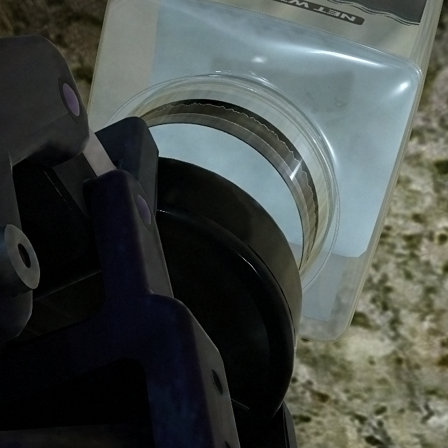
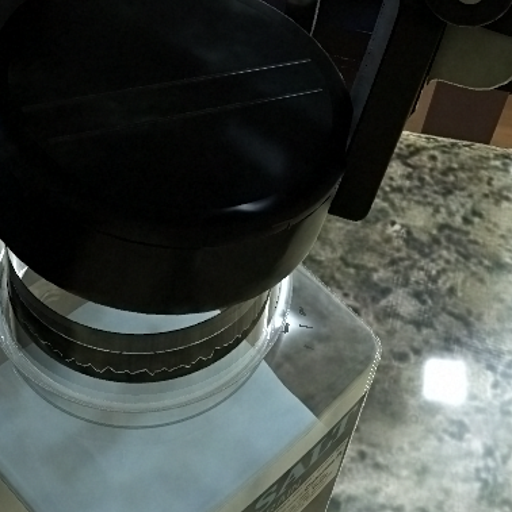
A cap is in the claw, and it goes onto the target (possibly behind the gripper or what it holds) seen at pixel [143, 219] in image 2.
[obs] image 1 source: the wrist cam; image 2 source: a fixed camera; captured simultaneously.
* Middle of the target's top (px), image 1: [188, 233]
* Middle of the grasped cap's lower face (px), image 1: [155, 289]
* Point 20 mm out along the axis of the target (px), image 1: [160, 276]
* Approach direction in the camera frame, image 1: [0.25, -0.37, 0.90]
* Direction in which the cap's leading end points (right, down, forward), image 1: [0.16, -0.45, 0.88]
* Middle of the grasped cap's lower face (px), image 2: [157, 171]
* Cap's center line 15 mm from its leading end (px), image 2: [172, 105]
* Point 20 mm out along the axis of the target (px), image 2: [144, 142]
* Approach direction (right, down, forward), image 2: [-0.16, 0.66, 0.73]
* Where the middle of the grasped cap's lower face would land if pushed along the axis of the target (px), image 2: [155, 237]
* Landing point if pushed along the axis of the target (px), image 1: [180, 251]
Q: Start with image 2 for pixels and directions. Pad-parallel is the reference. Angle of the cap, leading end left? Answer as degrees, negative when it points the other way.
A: 0
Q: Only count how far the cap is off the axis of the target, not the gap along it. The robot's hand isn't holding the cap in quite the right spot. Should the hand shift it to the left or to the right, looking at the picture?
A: It should shift it to the left.
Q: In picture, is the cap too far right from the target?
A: Yes
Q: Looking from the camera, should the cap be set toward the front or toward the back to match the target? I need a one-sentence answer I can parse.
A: It should be set toward the back.
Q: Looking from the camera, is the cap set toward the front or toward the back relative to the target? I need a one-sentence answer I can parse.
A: It is set toward the front.
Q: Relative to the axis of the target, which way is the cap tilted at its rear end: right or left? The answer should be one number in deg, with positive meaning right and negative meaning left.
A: 7
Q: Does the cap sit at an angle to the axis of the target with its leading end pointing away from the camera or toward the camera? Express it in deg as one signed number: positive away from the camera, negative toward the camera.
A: -1
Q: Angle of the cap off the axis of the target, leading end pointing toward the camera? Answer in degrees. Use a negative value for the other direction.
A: 1
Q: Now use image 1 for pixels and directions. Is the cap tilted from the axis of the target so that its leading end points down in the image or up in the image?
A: Up
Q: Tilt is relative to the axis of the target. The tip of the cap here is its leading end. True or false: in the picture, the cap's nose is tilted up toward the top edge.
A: True
